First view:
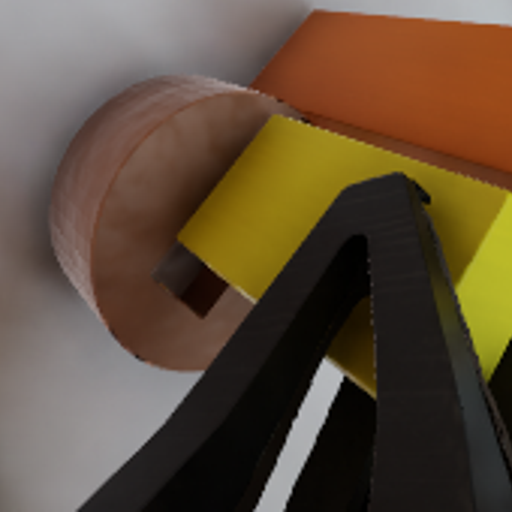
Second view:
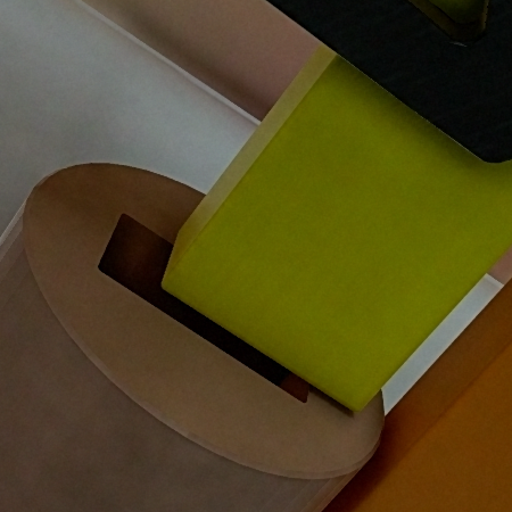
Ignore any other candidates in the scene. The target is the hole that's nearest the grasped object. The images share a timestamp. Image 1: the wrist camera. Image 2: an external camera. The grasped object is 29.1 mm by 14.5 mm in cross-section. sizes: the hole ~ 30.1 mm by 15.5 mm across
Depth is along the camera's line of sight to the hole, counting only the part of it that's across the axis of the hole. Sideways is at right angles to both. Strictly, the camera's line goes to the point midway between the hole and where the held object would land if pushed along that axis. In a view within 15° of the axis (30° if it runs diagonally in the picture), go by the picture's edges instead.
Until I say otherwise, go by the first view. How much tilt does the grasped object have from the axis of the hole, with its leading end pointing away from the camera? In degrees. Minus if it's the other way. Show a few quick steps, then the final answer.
If it were straight, the grasped object would be seen about 34° from end-on
It's seen about 34° from end-on
Its back end leans 34 - 34 = 0°
Final answer: 0
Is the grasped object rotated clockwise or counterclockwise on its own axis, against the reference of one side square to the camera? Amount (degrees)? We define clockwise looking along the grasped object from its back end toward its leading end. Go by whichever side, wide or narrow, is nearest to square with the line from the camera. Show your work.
Across its leading end, its midline runs from (199, 258) to (294, 134)
Square to the camera, that would run from (211, 266) to (284, 126)
So it's rolled about 13° clockwise
Final answer: 13 degrees clockwise
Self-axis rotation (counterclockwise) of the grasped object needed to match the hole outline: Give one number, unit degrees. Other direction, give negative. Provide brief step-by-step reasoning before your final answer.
Across its leading end, its midline runs from (199, 258) to (294, 134)
Matched to the hole, that would run from (198, 258) to (295, 135)
So it's rolled about 1° counterclockwise
Final answer: -1
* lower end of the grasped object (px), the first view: (249, 193)
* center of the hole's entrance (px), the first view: (230, 229)
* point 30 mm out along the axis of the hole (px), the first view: (318, 287)
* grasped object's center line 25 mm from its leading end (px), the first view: (324, 234)
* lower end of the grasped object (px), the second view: (264, 321)
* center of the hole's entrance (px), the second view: (211, 305)
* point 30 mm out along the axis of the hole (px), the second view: (352, 125)
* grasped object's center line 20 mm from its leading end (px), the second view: (358, 208)
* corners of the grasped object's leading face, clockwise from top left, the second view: (176, 232), (363, 352), (357, 416), (158, 288)
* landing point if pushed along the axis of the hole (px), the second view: (260, 326)
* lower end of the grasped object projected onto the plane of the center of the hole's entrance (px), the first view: (246, 192)
